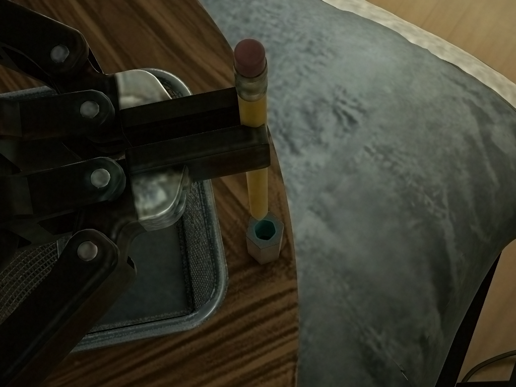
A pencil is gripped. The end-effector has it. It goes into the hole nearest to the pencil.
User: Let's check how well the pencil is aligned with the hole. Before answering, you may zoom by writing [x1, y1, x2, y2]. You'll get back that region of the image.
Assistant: [220, 180, 320, 280]
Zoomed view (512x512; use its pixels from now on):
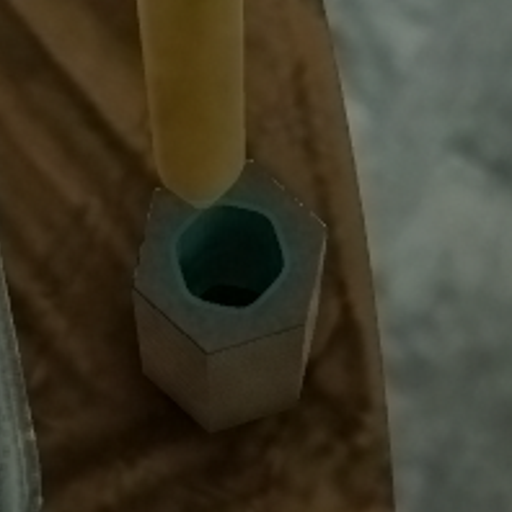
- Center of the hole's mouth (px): (229, 255)
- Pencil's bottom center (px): (201, 203)
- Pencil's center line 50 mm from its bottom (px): (192, 54)
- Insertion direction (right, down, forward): [0.01, 0.25, 0.97]
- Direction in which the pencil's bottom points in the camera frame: [0.02, 0.25, 0.97]
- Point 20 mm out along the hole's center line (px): (229, 207)
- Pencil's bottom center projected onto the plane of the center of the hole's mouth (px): (202, 221)
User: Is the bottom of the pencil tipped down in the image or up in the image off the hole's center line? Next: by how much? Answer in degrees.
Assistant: 0 degrees
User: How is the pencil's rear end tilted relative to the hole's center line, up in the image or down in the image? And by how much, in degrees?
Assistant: 0 degrees
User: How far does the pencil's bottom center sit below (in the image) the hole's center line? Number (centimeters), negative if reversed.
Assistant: -0.3
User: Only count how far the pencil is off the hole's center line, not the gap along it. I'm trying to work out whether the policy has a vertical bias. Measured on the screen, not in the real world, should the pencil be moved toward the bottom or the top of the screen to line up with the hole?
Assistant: Bottom
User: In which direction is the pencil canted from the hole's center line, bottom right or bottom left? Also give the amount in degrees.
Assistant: 0 degrees
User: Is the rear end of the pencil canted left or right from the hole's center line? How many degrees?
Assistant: 0 degrees
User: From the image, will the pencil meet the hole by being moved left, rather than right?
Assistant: No
